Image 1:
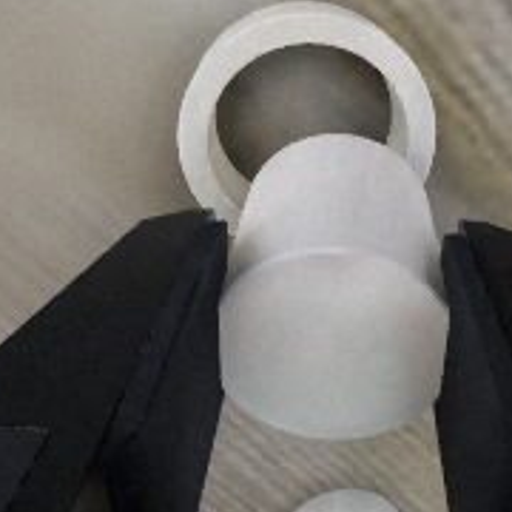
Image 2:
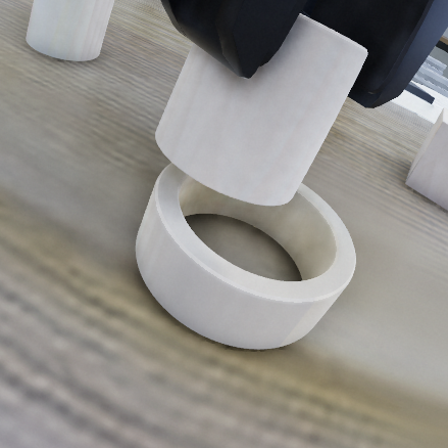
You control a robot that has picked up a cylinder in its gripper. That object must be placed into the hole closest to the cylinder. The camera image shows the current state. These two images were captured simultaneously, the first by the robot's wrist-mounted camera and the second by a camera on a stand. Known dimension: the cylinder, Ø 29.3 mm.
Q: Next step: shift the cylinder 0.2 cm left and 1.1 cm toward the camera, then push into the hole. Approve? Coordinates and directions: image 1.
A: Not yet. Swing the cylinder's rear end 8 degrees right and 3 degrees toward the camera, pivoting on its leading end. Then make that move, and guide it straight in.
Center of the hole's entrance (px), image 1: (309, 145)
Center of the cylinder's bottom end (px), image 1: (337, 216)
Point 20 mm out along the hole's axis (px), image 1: (319, 197)
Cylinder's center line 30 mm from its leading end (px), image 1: (331, 350)
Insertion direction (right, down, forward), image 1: [-0.10, -0.38, 0.92]
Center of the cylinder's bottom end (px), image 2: (225, 161)
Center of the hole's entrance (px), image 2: (262, 214)
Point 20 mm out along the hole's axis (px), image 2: (308, 125)
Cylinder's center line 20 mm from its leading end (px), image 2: (270, 68)
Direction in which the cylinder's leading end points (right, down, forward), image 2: [-0.40, 0.87, 0.28]
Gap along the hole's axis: 0.5 cm
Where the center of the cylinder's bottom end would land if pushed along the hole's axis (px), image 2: (217, 180)
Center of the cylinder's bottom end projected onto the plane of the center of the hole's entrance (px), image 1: (334, 204)
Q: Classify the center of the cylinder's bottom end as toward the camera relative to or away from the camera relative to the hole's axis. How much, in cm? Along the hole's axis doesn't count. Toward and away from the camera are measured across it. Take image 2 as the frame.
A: Away, 0.4 cm
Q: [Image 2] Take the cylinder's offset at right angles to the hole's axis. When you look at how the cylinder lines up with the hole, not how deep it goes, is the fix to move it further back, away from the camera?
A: No
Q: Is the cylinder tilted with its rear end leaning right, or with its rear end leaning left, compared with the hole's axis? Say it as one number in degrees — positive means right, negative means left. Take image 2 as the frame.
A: 1
